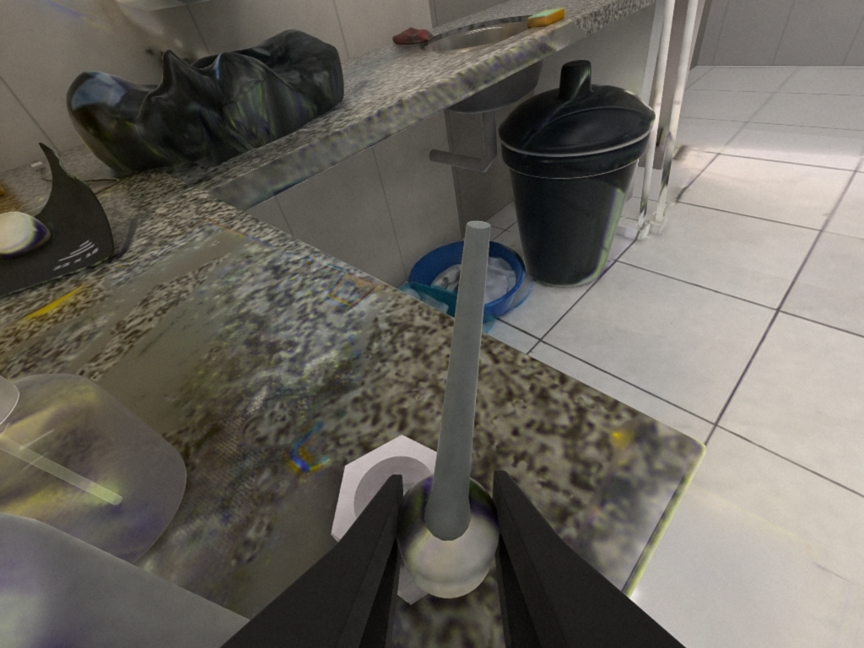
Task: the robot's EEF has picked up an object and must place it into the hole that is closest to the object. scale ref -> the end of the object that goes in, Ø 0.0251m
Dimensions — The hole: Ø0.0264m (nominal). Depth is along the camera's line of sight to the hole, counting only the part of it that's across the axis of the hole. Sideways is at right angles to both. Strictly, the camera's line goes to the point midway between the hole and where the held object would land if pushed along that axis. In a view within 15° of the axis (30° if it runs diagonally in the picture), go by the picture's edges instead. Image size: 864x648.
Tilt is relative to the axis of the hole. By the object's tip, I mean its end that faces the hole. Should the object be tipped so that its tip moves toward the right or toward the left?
Its tip should move toward the right.

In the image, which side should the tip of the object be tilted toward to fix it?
Right

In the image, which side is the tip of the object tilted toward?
Left

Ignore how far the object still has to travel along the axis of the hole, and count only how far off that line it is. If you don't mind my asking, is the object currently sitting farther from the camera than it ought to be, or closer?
closer

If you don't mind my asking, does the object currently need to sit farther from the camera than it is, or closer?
farther

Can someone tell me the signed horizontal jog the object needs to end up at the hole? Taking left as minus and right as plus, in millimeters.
-7.6 mm

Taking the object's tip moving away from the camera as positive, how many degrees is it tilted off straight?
8°

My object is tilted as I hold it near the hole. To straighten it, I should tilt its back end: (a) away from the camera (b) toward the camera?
a

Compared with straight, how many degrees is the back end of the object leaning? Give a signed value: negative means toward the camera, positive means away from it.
-8°
